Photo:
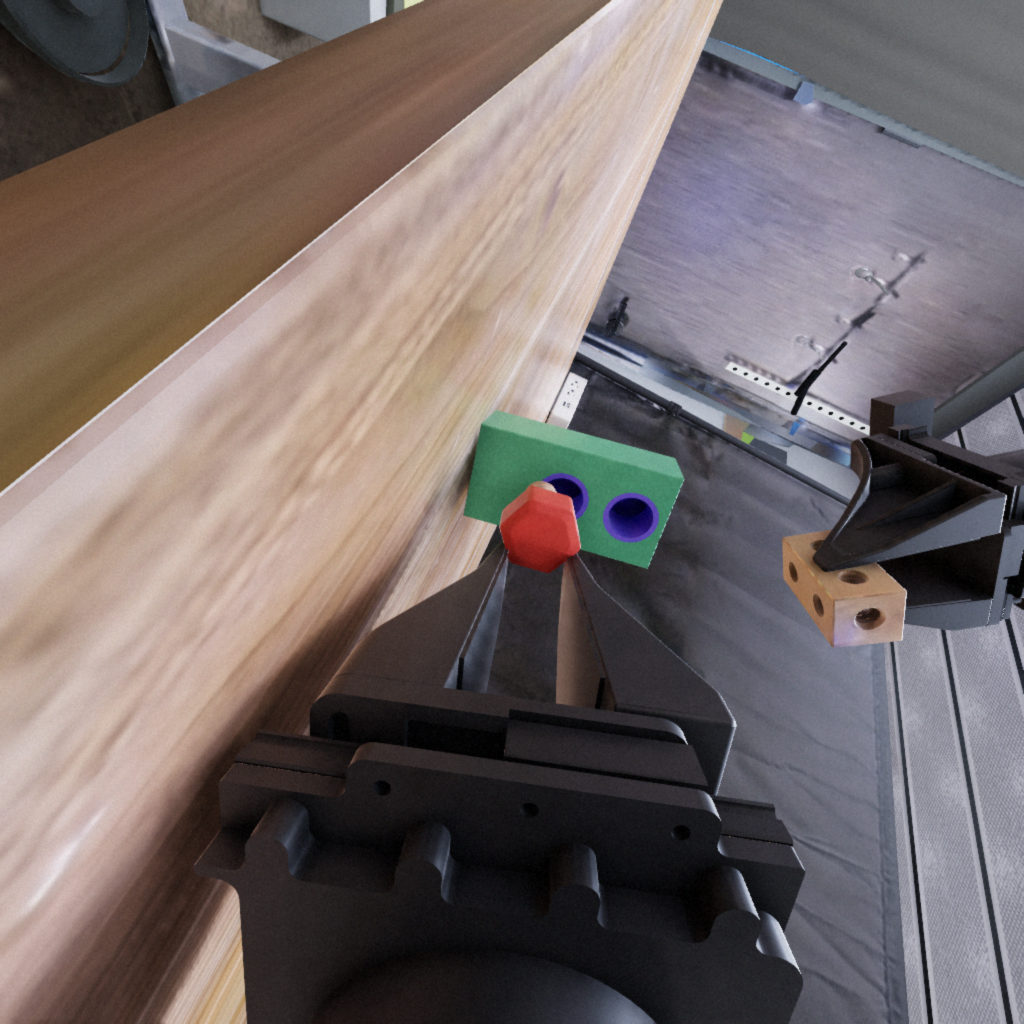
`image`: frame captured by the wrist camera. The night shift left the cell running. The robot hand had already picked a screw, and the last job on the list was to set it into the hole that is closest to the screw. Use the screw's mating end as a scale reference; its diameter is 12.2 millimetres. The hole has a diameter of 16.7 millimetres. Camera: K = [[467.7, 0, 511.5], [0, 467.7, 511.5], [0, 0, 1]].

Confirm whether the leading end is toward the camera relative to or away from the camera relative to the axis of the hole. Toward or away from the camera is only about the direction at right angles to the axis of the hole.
Toward
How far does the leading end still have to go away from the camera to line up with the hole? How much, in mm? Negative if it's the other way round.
1.7
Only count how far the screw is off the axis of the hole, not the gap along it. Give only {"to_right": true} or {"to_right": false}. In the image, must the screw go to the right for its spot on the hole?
{"to_right": true}
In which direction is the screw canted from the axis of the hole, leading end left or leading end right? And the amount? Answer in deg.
Left, 8 degrees
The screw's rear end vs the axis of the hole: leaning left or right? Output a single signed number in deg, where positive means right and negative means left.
8
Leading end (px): (540,495)
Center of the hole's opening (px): (561,498)
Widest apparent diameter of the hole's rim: 43 px
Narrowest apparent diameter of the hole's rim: 40 px
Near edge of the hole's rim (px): (567,479)
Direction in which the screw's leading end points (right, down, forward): [0.06, -0.42, 0.90]
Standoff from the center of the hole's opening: 7.2 mm
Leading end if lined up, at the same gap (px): (559,505)
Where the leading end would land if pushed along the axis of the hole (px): (543,488)
